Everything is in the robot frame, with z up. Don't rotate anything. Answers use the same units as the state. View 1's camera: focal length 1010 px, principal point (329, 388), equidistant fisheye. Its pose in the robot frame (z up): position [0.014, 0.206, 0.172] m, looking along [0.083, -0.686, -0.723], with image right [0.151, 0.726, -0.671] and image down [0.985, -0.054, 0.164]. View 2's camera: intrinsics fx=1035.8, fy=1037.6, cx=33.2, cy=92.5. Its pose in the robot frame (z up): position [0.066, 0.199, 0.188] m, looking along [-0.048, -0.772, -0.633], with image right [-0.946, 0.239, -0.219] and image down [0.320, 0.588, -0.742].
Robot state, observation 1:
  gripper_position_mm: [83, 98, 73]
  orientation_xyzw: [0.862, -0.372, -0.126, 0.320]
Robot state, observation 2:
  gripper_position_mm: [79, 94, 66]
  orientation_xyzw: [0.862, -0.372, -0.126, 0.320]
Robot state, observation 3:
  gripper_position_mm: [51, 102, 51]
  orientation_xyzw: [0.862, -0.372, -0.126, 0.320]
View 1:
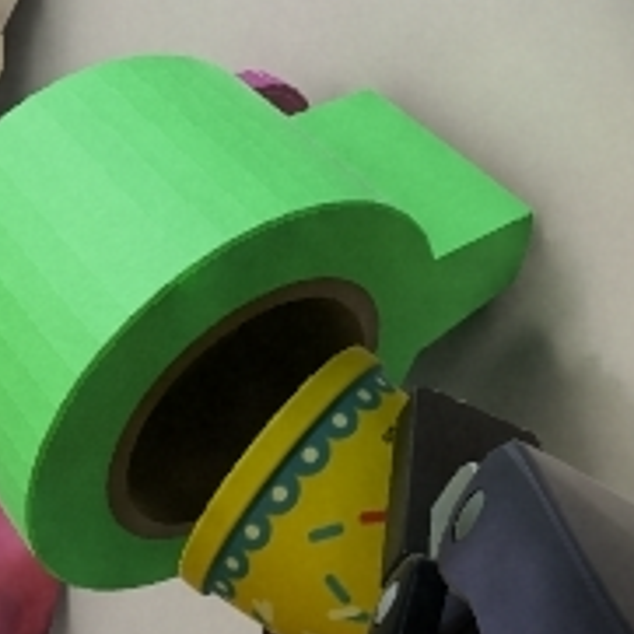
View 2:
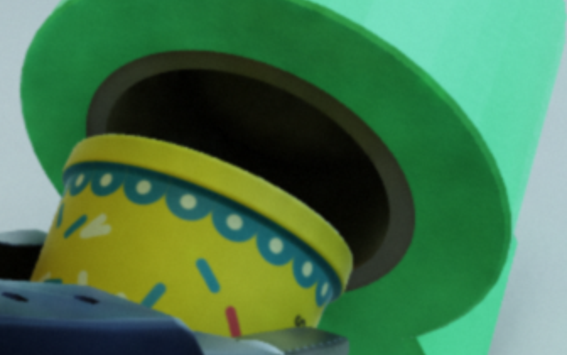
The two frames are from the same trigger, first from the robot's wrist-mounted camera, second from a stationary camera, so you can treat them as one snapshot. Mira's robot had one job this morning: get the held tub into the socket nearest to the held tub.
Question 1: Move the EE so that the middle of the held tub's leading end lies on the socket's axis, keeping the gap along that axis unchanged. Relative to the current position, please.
[-1, 1, -2]
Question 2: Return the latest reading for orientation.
[0.862, -0.372, -0.126, 0.320]
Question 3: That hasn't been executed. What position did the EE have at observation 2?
[79, 94, 66]
